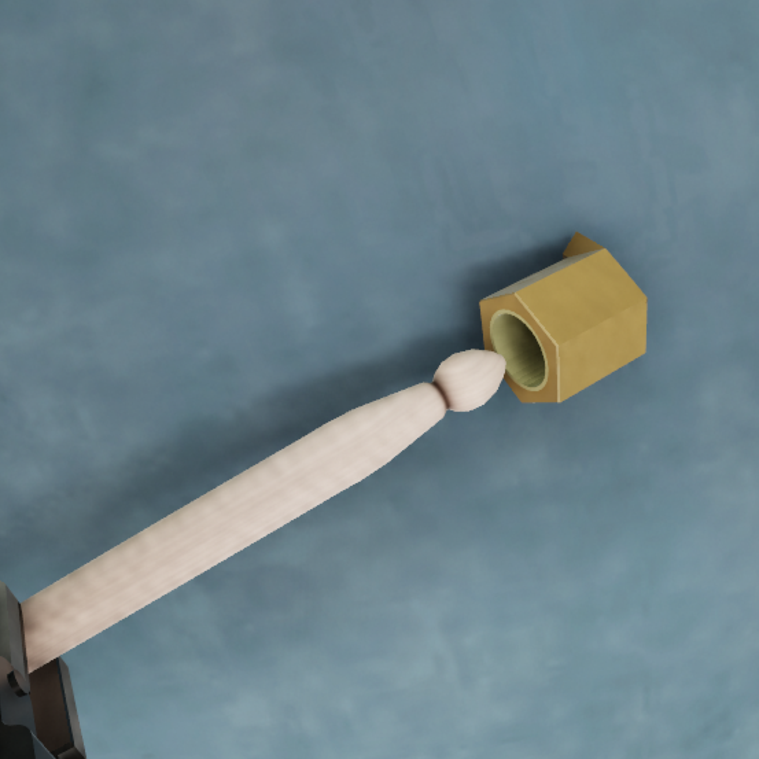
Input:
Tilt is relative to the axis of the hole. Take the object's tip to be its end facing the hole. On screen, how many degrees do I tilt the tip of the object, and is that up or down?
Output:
2°, down
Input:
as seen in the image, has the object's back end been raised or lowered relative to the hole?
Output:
it's been lowered.
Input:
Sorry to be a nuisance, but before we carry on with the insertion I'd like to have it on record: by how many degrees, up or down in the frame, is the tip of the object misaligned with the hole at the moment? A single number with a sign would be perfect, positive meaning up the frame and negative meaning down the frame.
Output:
+2°
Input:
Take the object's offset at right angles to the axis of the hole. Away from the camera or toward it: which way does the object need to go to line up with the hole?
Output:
toward
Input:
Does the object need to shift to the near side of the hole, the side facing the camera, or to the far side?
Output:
near
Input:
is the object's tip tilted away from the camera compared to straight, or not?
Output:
no
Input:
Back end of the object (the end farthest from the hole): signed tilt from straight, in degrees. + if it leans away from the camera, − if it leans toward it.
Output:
6°
